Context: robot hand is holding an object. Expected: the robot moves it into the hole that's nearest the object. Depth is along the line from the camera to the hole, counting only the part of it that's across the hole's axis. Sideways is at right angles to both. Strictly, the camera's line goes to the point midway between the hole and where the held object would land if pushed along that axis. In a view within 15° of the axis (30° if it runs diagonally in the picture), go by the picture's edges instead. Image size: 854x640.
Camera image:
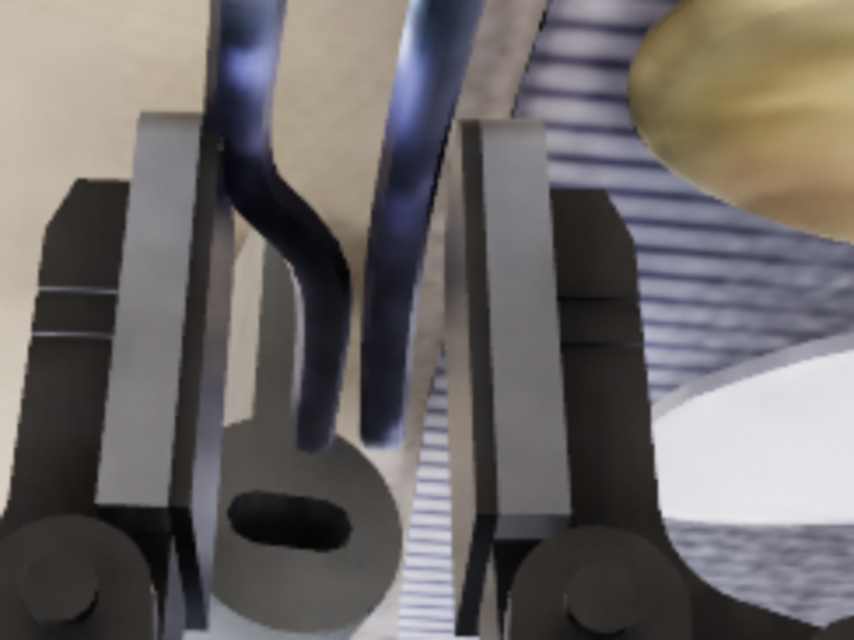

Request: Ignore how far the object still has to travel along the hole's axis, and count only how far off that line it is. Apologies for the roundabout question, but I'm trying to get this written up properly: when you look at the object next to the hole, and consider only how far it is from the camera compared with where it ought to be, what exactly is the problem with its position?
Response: It's too far from the camera
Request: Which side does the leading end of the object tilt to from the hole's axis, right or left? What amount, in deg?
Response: Right, 13°
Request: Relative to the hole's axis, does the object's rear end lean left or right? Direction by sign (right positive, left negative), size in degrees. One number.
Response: -13
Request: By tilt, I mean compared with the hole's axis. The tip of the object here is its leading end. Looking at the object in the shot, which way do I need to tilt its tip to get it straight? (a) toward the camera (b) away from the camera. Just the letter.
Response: a
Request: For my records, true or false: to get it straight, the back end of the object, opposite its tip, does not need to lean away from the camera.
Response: False
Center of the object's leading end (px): [345, 443]
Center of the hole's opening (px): [290, 521]
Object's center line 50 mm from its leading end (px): [379, 149]
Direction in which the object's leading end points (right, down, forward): [-0.04, 0.48, 0.88]
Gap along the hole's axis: 13 mm
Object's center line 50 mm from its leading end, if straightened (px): [539, 165]
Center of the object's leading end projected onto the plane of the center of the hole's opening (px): [307, 497]
